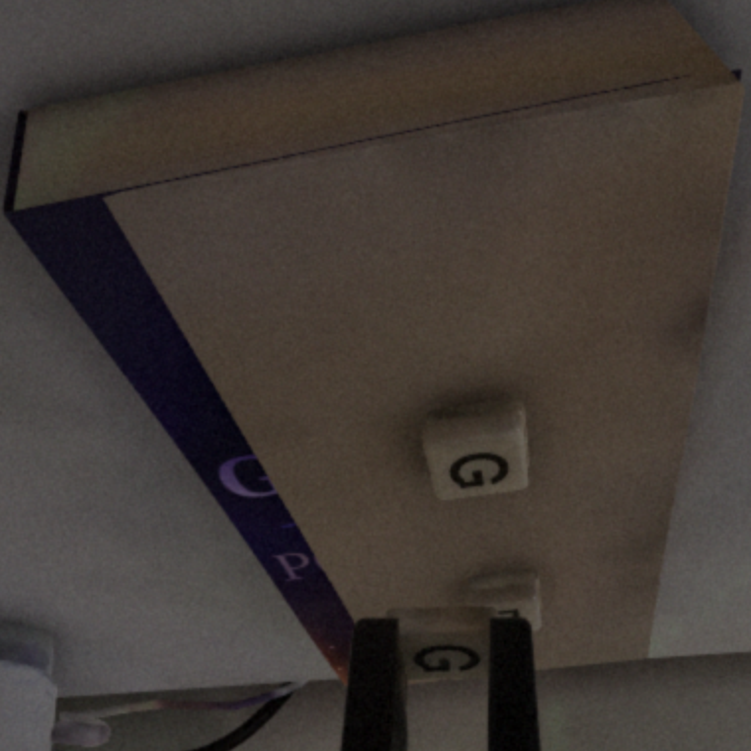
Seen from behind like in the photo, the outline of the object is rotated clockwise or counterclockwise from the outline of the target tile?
clockwise
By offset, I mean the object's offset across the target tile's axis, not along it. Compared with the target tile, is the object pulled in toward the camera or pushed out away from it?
Pushed out
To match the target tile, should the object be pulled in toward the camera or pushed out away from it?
Pulled in
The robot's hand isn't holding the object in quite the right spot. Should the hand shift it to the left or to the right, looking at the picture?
It should shift it to the right.
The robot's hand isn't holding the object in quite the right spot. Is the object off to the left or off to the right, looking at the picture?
It's off to the left.
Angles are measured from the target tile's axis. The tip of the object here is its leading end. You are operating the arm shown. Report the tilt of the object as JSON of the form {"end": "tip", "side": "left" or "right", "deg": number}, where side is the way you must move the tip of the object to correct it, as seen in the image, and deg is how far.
{"end": "tip", "side": "left", "deg": 4}
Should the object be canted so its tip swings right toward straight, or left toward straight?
Left
